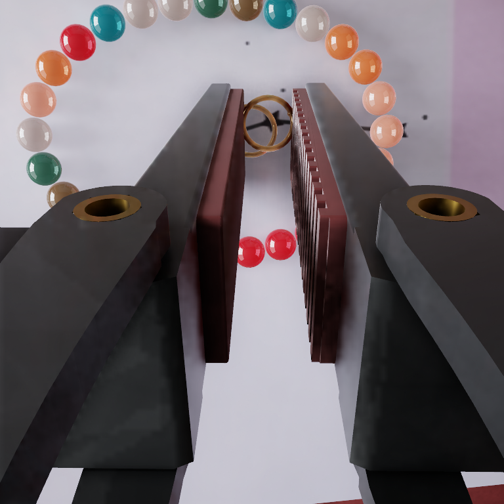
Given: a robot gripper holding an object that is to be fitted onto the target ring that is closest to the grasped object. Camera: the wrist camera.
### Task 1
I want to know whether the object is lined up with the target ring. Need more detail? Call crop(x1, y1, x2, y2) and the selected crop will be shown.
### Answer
crop(210, 60, 350, 200)
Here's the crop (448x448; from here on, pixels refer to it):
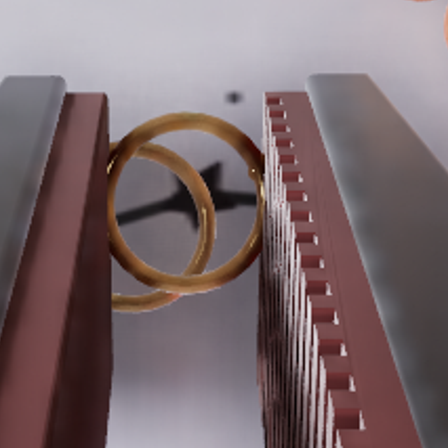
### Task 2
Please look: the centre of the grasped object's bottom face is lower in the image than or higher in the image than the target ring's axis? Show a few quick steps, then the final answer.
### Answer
Leading end at (190, 201), target ring at (129, 221)
Gap along the axis ≈ 4.2 mm
Pushed straight on, it lands at (184, 204)
Its miss has a component of 17.2 px up in the image
Scale that way ≈ 13.83 px/mm
Offset = 17.2 / 13.83 = 1.2 mm
Final answer: Higher
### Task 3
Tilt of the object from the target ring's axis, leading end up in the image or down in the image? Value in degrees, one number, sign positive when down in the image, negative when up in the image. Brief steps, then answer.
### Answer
Leading end at (190, 201)
10 mm back along its center line: (192, 201)
If it were straight, that would be at (205, 194)
The difference has a component of 7.5 px down in the image
At about 15.57 px/mm, that's 7.5 / 15.57 = 0.5 mm
Its back end leans asin(0.5 / 10) = 3° that way, so its leading end points up in the image
Final answer: -3
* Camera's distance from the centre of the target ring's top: 12.8 cm
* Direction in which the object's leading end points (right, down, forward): [0.02, -0.24, 0.97]
